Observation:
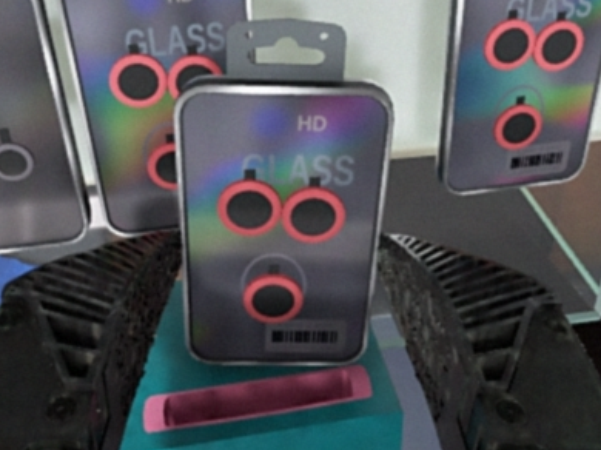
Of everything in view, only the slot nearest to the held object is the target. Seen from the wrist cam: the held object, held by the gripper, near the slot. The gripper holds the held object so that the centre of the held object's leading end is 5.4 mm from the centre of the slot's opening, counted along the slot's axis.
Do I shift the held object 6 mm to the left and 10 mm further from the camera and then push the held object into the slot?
No. That move goes the wrong way. Tilt the held object's rear end 5° to the left, pivoting on its leading end. Twist it 7° anticlockwise, as seen from its rear end. Move the held object 6 mm to the left and 10 mm nearer to the camera. Then guide it straight in.
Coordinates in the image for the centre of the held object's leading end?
(275, 356)
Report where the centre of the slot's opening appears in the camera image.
(258, 397)
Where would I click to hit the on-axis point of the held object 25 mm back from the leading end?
(278, 294)
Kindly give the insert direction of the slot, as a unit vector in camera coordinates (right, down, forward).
[0.05, 0.89, 0.46]
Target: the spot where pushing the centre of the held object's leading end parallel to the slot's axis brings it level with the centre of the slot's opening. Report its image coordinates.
(276, 368)
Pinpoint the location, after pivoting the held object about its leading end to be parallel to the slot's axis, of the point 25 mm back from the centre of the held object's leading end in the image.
(271, 295)
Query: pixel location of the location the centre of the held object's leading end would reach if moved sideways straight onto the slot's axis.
(257, 385)
